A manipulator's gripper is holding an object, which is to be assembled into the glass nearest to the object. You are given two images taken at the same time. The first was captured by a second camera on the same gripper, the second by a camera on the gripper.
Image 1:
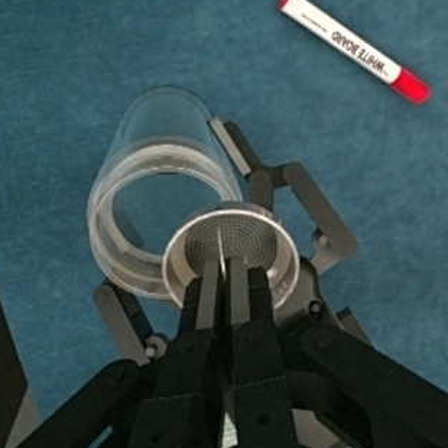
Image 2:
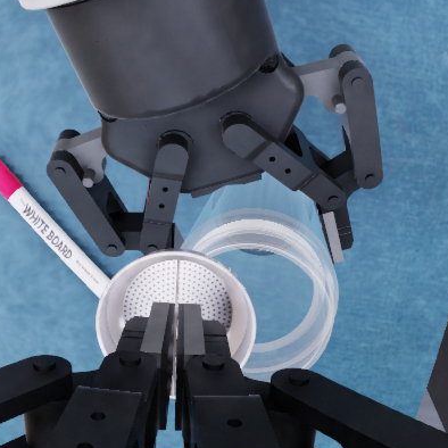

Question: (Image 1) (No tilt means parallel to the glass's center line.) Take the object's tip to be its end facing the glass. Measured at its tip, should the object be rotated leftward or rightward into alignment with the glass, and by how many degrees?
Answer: Leftward, 7.5°

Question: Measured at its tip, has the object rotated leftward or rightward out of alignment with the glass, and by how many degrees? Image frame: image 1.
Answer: Rightward, 7.5°

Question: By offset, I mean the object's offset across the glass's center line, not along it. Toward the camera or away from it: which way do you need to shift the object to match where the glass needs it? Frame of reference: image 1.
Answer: Toward

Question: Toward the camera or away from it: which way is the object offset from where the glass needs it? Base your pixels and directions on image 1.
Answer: Away

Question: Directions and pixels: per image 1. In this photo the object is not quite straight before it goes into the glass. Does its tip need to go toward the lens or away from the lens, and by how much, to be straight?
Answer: Away from the lens, 5.5°

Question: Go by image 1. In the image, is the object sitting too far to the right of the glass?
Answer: Yes

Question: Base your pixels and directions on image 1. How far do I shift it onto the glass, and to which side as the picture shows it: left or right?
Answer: 25 mm to the left

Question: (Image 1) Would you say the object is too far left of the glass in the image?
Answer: No
